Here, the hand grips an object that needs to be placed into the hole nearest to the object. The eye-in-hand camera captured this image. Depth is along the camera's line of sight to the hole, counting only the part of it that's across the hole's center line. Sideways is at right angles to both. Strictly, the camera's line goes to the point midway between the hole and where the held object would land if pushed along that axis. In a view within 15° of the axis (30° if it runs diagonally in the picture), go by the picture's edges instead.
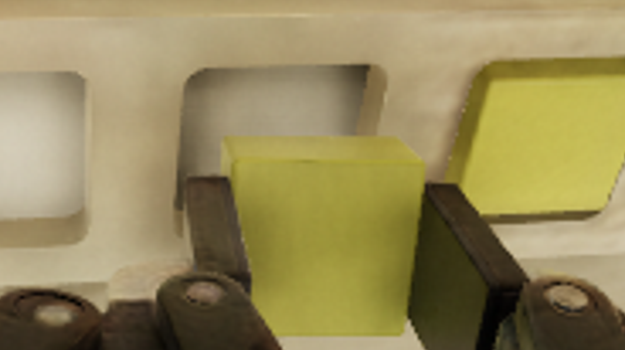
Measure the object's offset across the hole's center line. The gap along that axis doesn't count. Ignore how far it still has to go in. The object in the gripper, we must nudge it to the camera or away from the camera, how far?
To the camera, 8.4 mm.
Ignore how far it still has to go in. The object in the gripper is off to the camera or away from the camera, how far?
Away from the camera, 8.4 mm.
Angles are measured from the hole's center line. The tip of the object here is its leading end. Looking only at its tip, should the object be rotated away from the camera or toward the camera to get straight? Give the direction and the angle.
Toward the camera, 19.2°
